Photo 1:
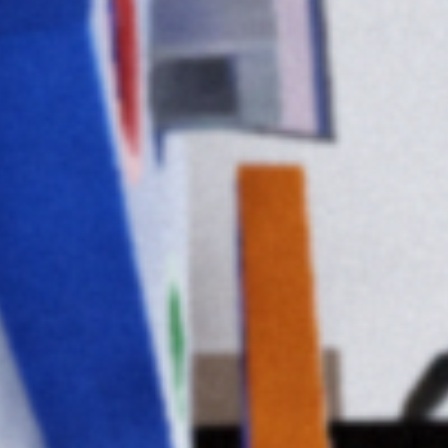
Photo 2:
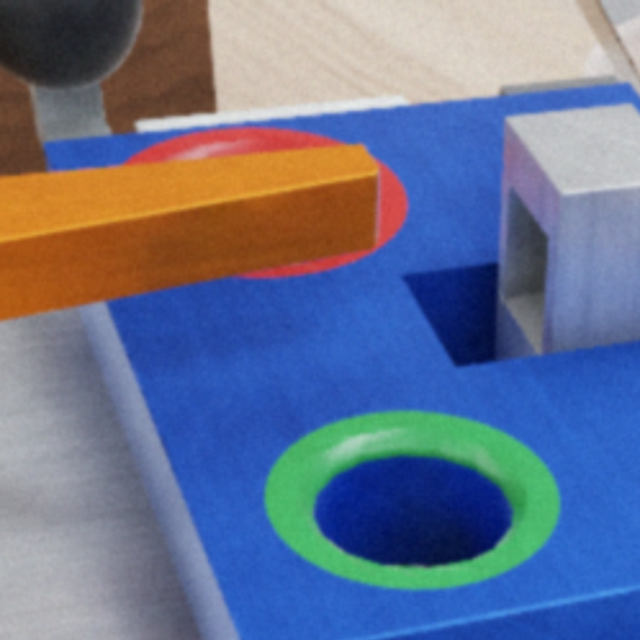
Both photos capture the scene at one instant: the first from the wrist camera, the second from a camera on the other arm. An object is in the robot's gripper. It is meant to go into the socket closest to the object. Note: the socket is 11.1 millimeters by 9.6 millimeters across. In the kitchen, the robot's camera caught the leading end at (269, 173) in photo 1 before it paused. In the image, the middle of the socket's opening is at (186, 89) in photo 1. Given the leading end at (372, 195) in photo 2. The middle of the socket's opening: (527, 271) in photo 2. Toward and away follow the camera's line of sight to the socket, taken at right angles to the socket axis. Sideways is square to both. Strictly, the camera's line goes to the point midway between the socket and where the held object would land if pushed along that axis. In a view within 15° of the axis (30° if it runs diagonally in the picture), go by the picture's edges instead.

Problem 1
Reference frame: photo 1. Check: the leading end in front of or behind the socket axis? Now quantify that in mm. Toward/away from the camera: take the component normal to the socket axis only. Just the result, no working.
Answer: in front, 0.2 mm
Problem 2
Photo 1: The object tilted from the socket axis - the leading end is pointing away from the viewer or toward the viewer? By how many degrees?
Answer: toward, 7°
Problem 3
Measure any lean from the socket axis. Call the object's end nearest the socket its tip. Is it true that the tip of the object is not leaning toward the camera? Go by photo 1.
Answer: No
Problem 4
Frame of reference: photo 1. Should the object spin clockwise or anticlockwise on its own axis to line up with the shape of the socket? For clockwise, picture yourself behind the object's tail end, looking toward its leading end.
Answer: anticlockwise
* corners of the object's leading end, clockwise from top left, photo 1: (236, 160), (304, 161), (300, 187), (234, 186)
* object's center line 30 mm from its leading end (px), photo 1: (279, 387)
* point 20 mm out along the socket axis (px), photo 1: (186, 198)
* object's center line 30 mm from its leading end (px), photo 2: (63, 252)
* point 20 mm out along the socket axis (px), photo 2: (338, 295)
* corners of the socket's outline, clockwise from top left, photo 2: (513, 193), (547, 242), (541, 348), (509, 298)
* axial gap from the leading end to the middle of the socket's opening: 16.4 mm
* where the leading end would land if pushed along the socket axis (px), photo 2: (533, 177)
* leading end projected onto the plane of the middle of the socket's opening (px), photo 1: (264, 85)
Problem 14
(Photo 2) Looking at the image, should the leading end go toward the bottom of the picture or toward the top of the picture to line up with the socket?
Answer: down
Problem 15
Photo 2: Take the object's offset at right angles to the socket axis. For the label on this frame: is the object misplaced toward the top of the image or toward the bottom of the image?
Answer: Top
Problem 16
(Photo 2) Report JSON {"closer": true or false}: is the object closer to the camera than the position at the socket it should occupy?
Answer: {"closer": true}
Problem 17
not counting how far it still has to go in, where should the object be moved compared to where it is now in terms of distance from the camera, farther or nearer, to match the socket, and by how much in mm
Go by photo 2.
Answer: farther, 5.0 mm
